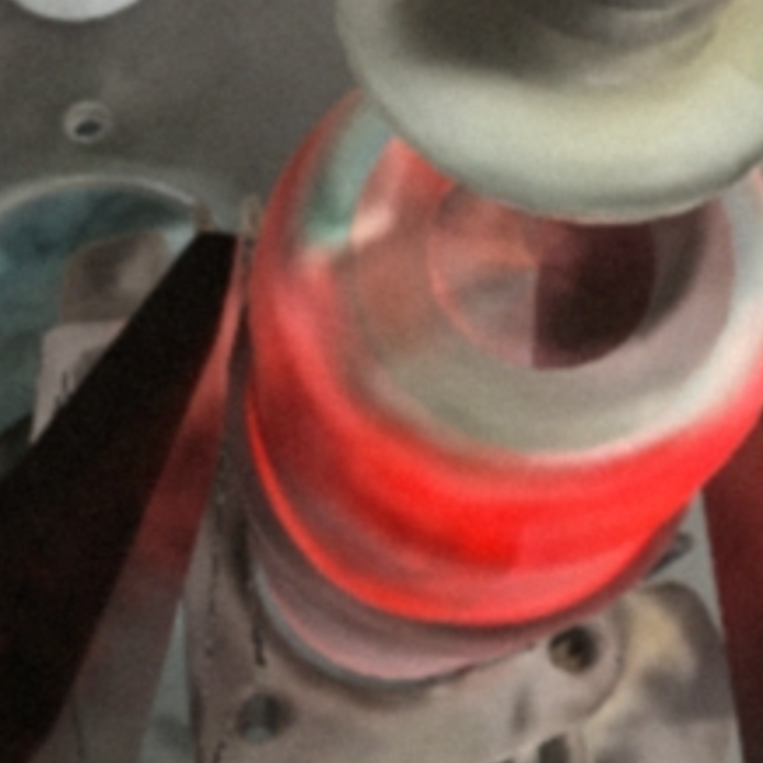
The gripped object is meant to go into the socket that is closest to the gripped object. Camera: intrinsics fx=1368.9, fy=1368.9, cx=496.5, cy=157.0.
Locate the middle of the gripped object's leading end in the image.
(404, 524)
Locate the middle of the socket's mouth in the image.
(398, 534)
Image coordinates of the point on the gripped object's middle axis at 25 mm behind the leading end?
(416, 501)
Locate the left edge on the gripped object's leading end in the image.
(258, 520)
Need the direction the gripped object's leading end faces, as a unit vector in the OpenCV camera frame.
[-0.13, 0.38, 0.92]
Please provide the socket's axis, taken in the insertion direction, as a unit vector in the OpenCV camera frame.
[-0.16, 0.44, 0.88]
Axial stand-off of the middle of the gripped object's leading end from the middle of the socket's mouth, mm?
Hard to tell from nearly end-on: about 0 to 19 mm. A look from the side would settle it.
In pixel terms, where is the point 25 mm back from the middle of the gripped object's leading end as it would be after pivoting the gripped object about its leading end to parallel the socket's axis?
(421, 489)
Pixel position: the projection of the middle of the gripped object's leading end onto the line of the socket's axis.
(402, 525)
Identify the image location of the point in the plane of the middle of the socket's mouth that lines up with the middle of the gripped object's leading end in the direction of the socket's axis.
(400, 533)
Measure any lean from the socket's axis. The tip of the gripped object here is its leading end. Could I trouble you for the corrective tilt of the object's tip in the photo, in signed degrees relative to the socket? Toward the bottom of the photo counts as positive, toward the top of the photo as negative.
+3.8°
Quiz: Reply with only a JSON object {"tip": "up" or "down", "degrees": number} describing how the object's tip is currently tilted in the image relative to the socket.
{"tip": "up", "degrees": 3.8}
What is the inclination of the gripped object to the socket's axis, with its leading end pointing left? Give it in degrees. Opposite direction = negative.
-1.5
